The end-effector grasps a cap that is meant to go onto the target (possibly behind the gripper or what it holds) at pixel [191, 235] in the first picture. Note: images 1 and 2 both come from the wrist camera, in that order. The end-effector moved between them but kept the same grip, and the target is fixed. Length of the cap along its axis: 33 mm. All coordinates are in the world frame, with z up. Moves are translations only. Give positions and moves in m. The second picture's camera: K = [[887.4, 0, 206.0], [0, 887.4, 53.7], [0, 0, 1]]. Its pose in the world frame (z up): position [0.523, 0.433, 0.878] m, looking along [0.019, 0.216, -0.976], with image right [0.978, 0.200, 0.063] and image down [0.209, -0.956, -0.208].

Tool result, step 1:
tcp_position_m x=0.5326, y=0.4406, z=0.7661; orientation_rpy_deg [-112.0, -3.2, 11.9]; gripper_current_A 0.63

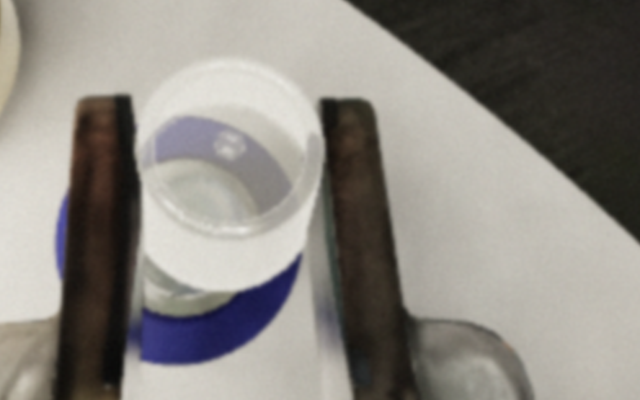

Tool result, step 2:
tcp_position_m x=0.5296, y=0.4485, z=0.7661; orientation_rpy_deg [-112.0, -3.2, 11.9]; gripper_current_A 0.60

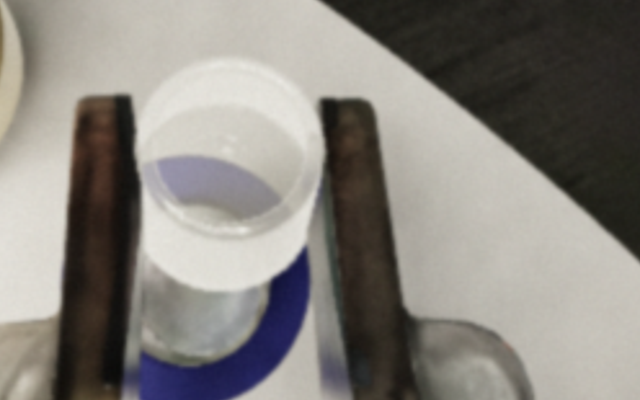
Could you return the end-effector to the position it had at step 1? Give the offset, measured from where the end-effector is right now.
x=0.0030, y=-0.0079, z=0.0000
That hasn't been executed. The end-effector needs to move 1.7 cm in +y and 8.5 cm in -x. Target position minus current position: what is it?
x=-0.0850, y=0.0170, z=0.0000
